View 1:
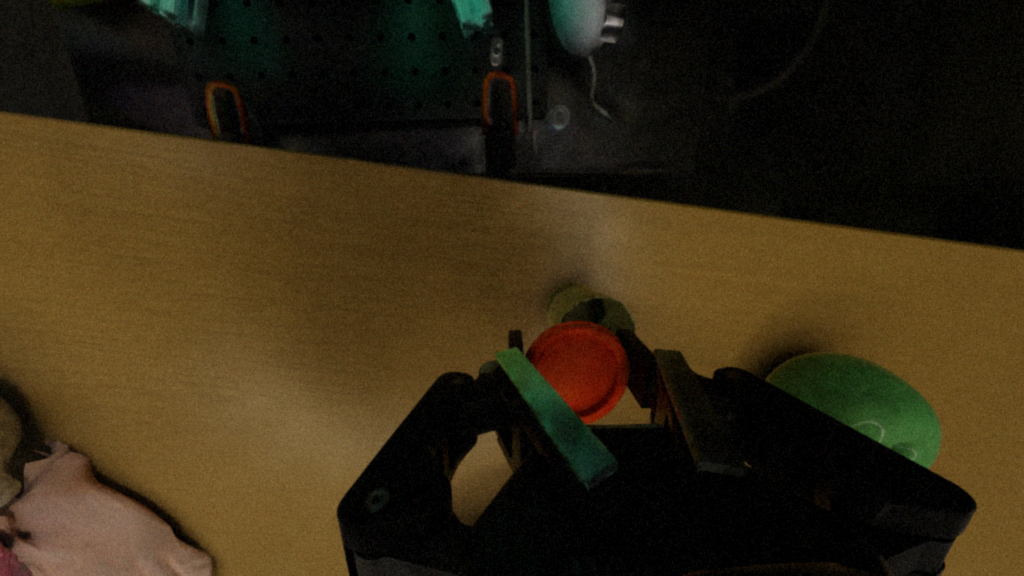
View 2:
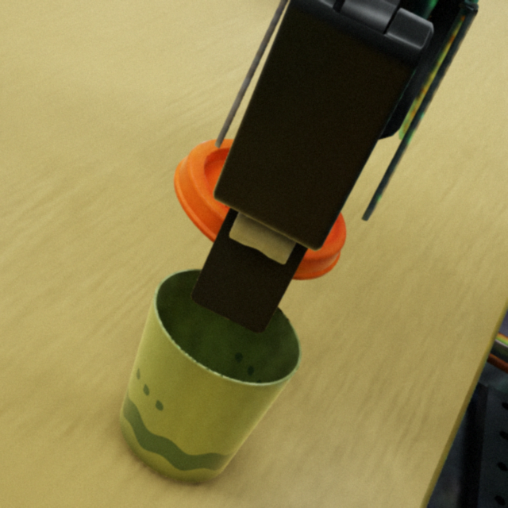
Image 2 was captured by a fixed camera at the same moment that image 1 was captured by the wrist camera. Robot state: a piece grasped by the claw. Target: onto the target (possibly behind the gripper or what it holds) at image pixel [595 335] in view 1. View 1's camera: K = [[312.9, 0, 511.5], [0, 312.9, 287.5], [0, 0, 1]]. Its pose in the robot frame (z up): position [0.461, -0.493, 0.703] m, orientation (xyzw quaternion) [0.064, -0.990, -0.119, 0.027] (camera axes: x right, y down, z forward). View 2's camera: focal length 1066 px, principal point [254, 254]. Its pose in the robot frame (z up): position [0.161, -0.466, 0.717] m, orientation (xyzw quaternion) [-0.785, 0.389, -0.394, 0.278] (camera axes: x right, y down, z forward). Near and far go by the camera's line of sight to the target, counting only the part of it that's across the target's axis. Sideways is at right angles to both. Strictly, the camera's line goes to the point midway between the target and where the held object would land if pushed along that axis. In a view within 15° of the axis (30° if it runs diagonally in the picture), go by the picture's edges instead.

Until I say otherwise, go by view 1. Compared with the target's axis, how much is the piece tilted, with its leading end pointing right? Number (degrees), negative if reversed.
-2

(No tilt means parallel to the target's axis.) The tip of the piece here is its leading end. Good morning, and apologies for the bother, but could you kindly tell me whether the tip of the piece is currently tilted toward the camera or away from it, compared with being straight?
Away

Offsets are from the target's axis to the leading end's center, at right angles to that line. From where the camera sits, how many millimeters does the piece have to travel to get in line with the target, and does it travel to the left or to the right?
19.2 mm, to the right

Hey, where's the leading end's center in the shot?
[574, 371]

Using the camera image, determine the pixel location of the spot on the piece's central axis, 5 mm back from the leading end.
[576, 375]

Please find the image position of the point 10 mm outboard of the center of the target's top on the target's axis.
[601, 343]

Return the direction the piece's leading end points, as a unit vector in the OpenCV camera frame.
[-0.05, -0.18, 0.98]

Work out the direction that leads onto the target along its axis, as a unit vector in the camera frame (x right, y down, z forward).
[-0.04, -0.24, 0.97]

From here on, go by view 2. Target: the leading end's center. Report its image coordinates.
[256, 215]

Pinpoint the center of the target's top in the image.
[229, 323]

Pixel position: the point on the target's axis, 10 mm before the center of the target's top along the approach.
[243, 298]

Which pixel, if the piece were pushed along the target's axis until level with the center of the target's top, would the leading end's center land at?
[222, 279]

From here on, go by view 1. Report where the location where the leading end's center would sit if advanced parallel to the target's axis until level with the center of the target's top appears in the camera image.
[564, 349]
